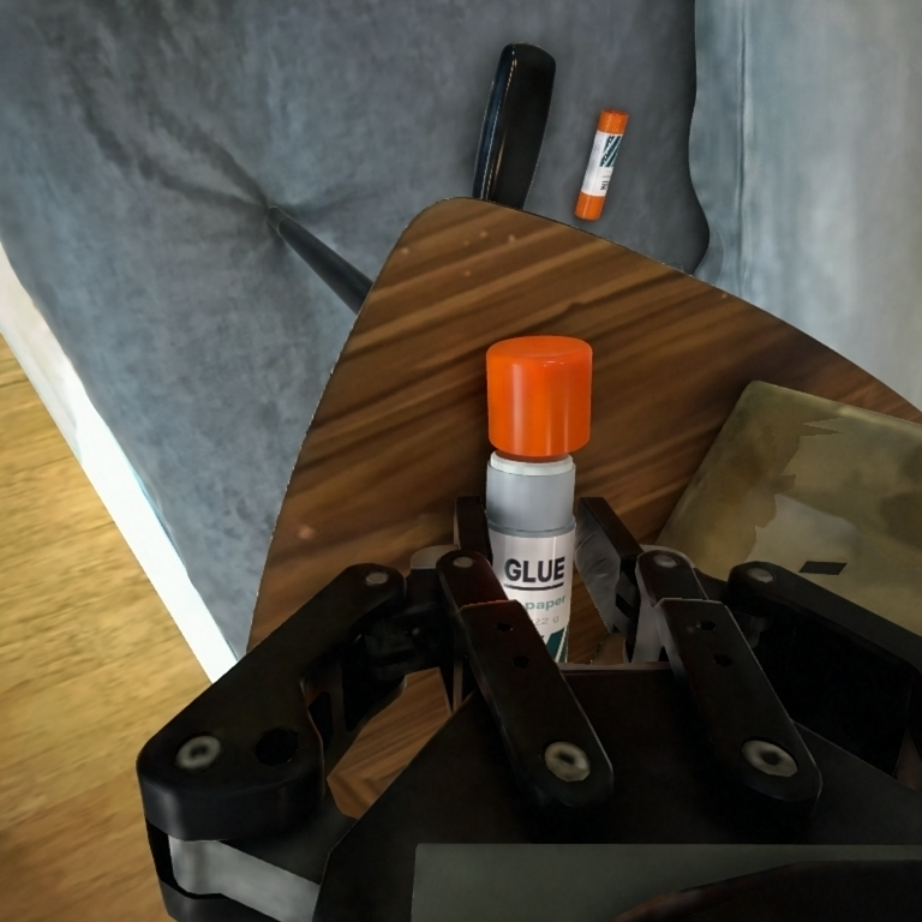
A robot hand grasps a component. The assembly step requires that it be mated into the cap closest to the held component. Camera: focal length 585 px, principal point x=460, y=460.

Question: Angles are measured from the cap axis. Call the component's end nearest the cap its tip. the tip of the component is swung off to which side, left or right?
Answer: right
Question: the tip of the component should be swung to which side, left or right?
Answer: left
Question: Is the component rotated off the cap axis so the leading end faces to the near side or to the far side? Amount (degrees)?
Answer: far side, 9.4 deg
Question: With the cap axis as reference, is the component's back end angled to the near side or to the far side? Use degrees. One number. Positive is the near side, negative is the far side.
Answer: 9.4
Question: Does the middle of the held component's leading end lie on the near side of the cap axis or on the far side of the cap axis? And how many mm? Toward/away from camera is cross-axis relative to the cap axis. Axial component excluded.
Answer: 0 mm
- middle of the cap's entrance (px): x=539, y=436
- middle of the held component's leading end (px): x=531, y=452
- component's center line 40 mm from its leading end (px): x=526, y=584
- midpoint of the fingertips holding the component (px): x=525, y=526
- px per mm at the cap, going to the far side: 1.4
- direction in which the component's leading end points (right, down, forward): [0.01, -0.97, -0.26]
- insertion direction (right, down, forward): [-0.06, -0.91, -0.40]
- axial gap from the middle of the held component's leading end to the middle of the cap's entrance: 5 mm
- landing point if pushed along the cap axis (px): x=531, y=437
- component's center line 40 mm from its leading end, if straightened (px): x=533, y=573
